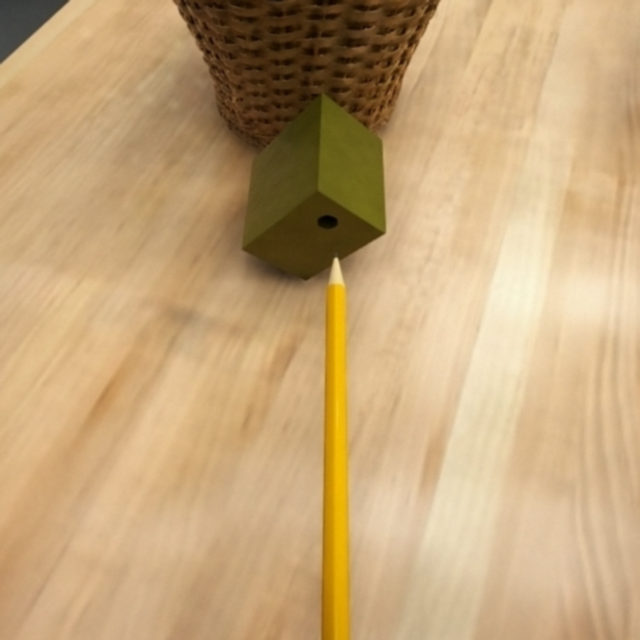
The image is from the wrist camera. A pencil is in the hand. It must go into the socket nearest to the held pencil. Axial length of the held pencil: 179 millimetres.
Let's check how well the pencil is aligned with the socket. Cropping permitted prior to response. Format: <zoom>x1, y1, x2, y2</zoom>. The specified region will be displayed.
<zoom>260, 180, 420, 340</zoom>
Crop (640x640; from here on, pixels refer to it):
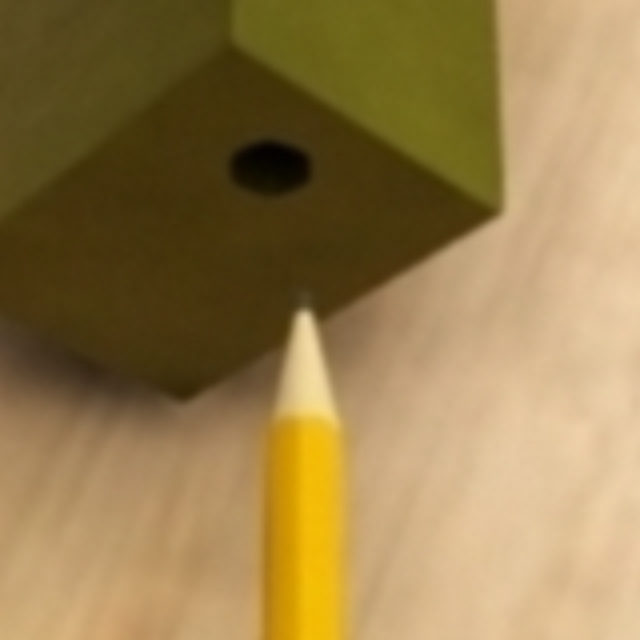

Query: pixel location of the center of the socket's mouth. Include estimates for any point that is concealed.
[270, 169]

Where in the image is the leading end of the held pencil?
[303, 292]

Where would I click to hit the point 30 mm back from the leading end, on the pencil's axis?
[303, 543]

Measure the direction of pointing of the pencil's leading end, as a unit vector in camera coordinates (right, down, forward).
[0.02, -0.83, 0.55]

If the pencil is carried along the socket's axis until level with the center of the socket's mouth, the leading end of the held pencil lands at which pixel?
[306, 129]

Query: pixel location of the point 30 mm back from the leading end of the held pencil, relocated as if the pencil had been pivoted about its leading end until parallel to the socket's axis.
[299, 561]

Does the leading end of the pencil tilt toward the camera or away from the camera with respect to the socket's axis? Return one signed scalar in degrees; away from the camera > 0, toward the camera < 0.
6

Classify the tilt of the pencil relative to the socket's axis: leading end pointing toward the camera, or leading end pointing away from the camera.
away

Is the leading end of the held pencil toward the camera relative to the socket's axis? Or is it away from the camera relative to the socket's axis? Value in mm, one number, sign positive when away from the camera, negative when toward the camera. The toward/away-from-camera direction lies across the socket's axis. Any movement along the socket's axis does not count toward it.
-7

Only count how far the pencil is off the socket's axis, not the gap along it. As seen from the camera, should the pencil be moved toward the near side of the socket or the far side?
far

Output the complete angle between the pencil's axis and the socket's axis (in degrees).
6 degrees
